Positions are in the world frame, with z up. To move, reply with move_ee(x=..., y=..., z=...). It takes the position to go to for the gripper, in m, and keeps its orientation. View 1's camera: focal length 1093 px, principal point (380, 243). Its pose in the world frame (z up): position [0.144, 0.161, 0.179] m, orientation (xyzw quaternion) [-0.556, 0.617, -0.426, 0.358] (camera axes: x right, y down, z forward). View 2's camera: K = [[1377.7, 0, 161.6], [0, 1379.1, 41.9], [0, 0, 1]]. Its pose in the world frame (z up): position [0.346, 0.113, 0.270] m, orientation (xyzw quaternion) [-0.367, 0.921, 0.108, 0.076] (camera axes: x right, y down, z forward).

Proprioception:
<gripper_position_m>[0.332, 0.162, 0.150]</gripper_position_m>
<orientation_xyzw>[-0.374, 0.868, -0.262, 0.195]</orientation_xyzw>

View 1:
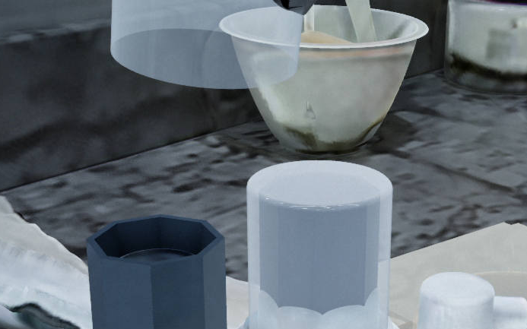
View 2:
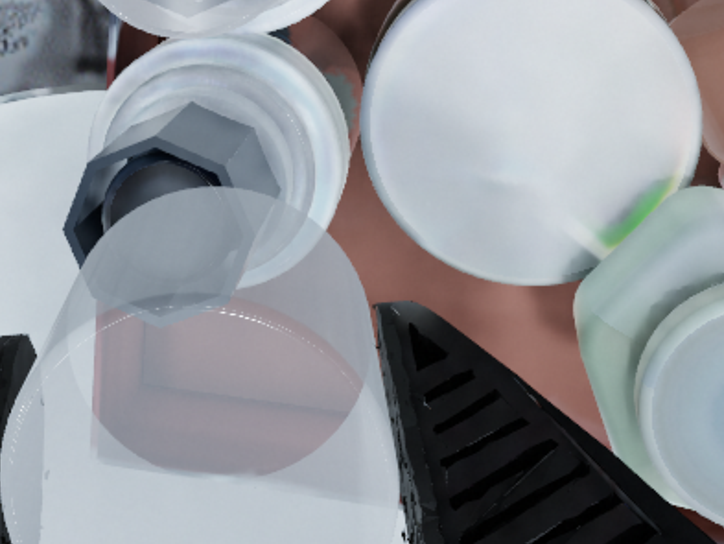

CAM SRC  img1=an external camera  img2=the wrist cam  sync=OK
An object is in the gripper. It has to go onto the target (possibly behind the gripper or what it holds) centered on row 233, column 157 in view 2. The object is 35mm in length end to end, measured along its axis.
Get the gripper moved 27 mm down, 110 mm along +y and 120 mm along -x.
move_ee(x=0.212, y=0.272, z=0.123)
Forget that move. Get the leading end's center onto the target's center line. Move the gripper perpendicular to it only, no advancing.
move_ee(x=0.342, y=0.173, z=0.150)
